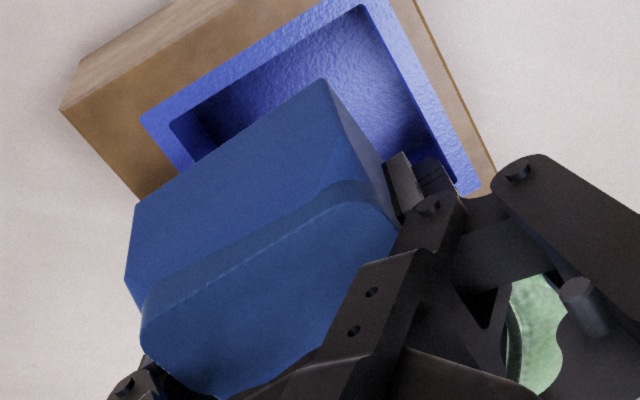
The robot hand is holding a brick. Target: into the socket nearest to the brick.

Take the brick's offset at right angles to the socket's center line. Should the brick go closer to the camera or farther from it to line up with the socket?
Closer
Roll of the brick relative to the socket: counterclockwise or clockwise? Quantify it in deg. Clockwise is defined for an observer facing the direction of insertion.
3.6° counterclockwise
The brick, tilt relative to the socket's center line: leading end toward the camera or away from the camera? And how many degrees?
1.3° toward
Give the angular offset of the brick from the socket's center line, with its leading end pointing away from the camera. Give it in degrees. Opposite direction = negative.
-1.3
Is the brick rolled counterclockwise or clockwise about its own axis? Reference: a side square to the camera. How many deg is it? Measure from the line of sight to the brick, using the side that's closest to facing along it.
25.6° counterclockwise
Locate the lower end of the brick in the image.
[290, 222]
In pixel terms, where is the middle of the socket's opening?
[318, 154]
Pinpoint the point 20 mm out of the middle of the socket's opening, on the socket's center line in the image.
[328, 189]
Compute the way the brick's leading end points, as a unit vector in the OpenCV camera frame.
[-0.14, -0.55, 0.82]
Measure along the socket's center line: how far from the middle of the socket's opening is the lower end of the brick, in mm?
16.2 mm
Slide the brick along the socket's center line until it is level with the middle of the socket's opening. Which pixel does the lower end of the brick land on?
[285, 193]
